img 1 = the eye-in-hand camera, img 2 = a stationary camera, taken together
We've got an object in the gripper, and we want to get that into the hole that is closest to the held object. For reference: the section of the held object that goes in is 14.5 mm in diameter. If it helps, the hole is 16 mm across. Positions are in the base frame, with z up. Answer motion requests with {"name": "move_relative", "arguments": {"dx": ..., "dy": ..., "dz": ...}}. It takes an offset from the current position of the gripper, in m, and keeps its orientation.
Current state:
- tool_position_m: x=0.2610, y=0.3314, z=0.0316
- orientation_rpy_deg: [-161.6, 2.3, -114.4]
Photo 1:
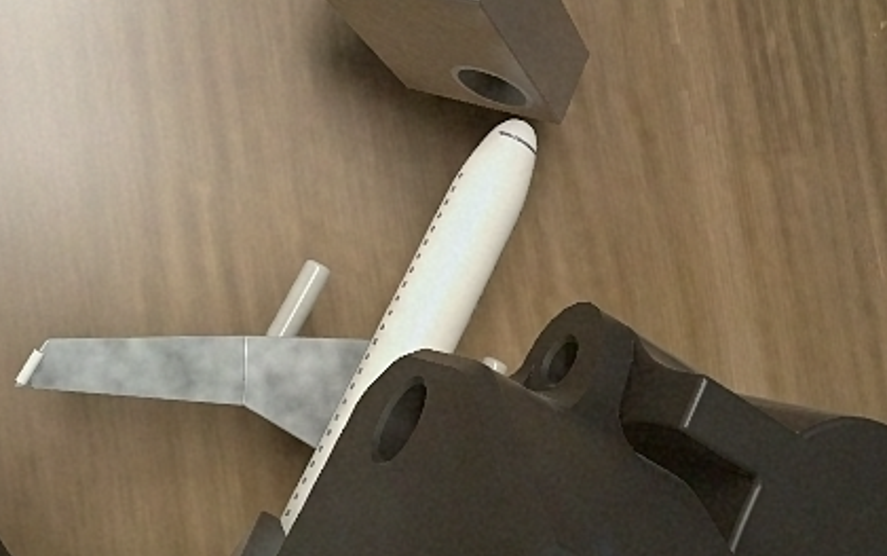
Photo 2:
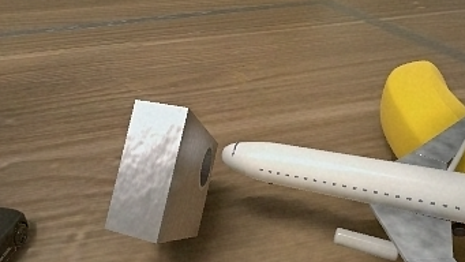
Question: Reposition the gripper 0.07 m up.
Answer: {"name": "move_relative", "arguments": {"dx": 0.0000, "dy": 0.0000, "dz": 0.0700}}
